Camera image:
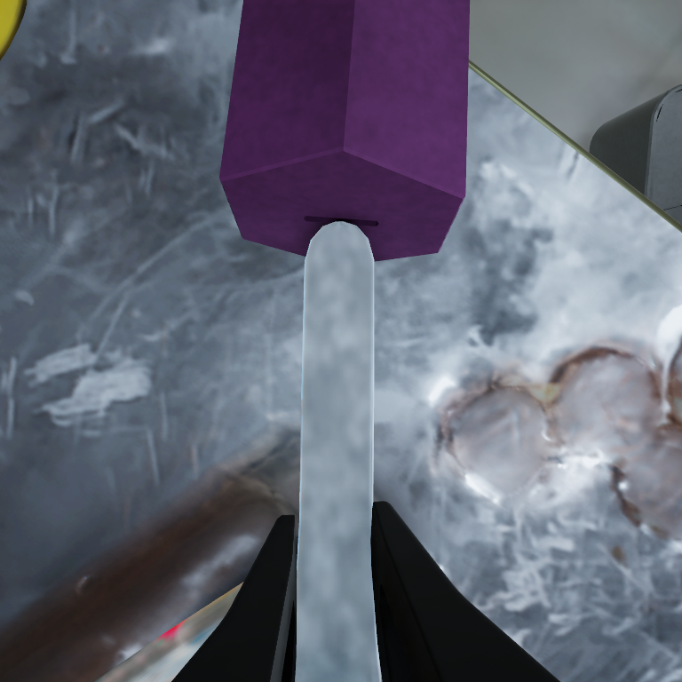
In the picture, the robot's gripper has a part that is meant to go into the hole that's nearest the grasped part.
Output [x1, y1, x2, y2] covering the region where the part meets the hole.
[240, 190, 560, 510]
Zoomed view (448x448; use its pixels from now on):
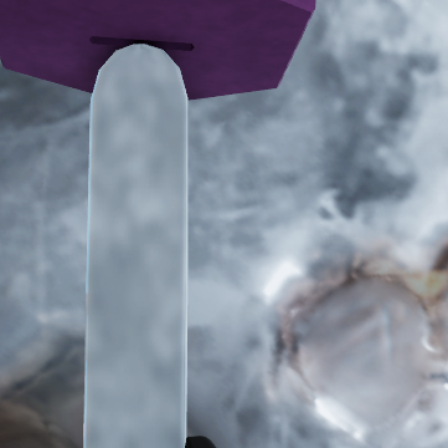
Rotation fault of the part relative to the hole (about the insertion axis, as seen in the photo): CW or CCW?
CCW
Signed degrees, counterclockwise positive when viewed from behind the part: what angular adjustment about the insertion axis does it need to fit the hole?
-6
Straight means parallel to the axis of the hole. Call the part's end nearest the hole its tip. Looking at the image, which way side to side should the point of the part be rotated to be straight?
Right
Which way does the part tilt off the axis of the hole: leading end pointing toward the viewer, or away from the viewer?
toward
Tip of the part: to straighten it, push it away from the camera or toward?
Away
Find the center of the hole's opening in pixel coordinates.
(141, 43)
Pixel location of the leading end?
(139, 45)
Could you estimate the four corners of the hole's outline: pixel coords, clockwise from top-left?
(88, 35), (195, 43), (193, 51), (89, 43)
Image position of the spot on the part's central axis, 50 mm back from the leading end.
(135, 361)
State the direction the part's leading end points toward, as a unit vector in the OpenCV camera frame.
[0.01, -0.98, 0.18]
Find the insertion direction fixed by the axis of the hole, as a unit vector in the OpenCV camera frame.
[0.07, -0.97, 0.23]
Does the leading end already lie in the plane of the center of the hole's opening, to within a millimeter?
yes
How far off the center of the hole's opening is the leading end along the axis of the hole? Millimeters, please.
0.6 mm
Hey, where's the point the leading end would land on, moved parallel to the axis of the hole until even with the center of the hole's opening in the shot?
(139, 42)
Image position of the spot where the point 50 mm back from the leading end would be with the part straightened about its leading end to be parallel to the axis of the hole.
(114, 360)
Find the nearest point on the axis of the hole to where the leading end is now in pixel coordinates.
(141, 46)
